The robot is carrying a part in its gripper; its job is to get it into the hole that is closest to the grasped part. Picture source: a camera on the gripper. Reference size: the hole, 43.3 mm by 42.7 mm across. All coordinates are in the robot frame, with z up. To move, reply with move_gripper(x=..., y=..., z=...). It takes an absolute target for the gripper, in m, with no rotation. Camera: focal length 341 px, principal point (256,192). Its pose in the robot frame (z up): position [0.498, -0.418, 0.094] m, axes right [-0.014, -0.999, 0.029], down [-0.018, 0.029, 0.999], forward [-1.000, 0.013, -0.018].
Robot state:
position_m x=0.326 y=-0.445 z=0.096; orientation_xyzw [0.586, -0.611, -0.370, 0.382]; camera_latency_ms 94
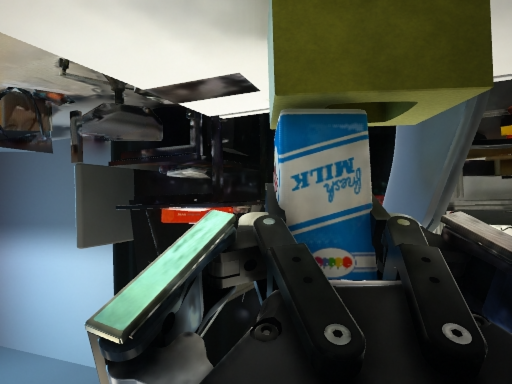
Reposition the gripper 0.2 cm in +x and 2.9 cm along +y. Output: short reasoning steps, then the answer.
Now at x=0.326 y=-0.445 z=0.096
Move by x=0.002 y=0.029 z=0.000
x: 0.326 + 0.002 = 0.328
y: -0.445 + 0.029 = -0.416
z: 0.096 + 0.000 = 0.096
Answer: move_gripper(x=0.328, y=-0.416, z=0.096)
